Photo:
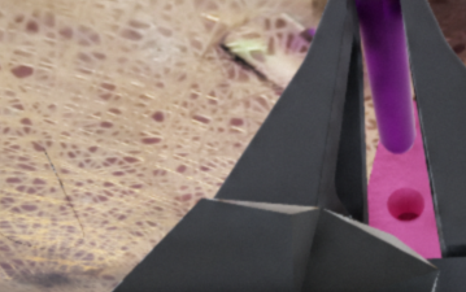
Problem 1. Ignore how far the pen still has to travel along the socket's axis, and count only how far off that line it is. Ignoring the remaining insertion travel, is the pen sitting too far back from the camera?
Yes.

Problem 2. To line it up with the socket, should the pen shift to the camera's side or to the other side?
the camera's side

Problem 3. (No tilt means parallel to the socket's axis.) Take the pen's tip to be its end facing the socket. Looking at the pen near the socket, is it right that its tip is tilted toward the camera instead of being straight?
No
